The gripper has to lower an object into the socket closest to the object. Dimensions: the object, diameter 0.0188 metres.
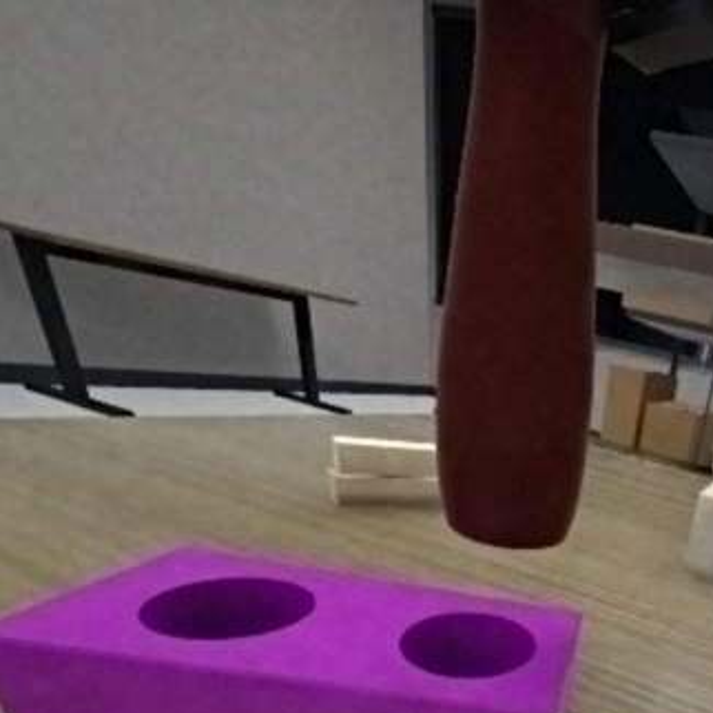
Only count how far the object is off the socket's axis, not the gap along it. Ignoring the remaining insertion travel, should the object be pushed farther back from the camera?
No.
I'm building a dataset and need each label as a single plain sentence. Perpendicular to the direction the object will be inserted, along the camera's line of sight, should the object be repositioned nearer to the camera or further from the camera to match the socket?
It should be repositioned nearer to the camera.
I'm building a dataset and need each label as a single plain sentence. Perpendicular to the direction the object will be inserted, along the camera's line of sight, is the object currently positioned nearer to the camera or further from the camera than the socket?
It is positioned further from the camera.
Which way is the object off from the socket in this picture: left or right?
right
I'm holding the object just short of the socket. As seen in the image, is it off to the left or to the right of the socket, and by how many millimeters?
To the right, 4.6 mm
